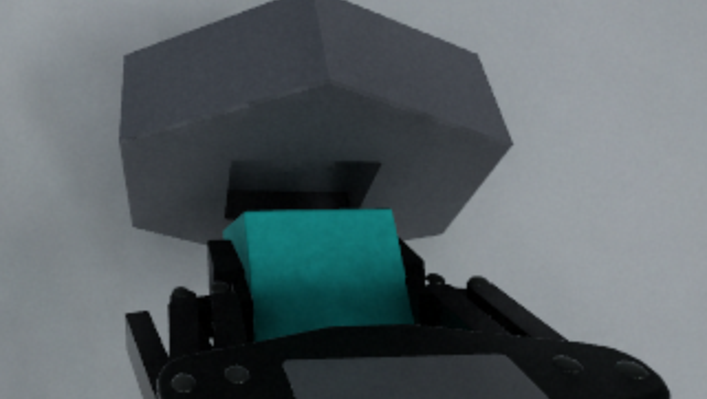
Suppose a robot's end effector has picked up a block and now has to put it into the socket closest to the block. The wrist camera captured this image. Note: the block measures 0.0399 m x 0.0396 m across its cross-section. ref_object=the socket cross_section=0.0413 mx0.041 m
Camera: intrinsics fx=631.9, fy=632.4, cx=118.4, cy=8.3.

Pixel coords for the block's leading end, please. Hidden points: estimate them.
(299, 219)
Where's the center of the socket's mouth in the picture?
(296, 193)
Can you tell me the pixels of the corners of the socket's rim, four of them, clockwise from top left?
(231, 160), (382, 161), (352, 222), (224, 219)
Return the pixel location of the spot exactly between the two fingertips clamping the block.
(304, 270)
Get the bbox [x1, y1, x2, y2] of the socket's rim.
[224, 160, 382, 222]
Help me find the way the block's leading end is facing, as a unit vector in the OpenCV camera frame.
[-0.02, -0.90, 0.44]
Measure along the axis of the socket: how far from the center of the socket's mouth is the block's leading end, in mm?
8.2 mm
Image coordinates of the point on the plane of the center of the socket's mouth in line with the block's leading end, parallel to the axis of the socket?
(295, 193)
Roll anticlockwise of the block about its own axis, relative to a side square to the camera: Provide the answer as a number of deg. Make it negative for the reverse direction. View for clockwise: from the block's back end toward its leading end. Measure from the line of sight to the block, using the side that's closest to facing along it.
-15
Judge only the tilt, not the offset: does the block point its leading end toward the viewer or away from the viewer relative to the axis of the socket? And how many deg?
15° toward
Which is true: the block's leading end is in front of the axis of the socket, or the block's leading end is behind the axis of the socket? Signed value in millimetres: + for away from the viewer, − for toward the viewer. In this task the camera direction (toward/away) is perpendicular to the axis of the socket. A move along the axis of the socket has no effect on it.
0.0
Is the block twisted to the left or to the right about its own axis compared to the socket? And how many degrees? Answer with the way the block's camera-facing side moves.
5° right
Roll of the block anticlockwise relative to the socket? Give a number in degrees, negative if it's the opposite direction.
-5
